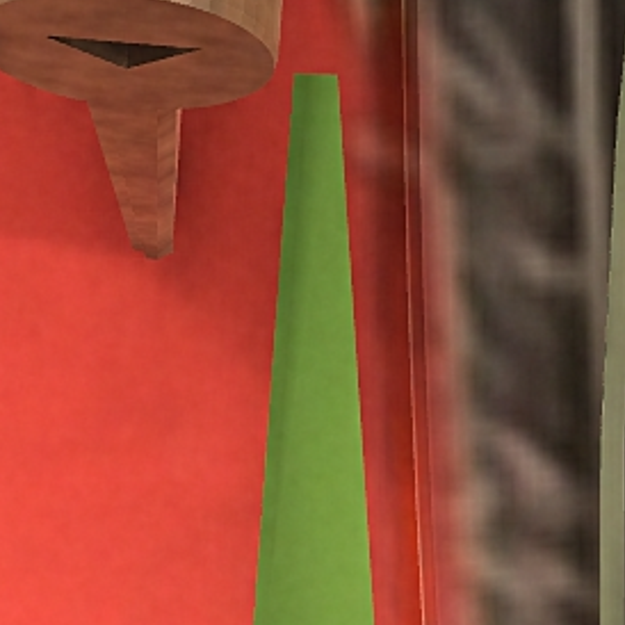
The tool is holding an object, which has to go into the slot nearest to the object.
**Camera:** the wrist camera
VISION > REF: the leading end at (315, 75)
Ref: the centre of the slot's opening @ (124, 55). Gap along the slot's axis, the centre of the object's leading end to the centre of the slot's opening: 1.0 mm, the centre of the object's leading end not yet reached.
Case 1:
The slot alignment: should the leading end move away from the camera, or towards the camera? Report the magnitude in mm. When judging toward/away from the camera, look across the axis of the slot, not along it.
Away, 2.3 mm
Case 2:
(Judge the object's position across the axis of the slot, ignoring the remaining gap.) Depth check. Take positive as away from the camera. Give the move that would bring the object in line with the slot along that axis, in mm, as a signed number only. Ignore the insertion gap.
+2.3
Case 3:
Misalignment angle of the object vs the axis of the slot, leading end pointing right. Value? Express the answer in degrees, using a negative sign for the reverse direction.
-4
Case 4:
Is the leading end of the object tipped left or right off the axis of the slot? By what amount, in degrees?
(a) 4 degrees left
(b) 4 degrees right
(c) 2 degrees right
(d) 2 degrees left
a
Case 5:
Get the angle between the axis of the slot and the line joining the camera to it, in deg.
70 degrees
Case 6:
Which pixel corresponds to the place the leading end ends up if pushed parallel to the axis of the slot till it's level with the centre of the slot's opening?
(316, 55)
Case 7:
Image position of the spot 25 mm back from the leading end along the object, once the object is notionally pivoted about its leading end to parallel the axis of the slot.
(279, 592)
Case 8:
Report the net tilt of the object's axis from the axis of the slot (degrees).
4 degrees
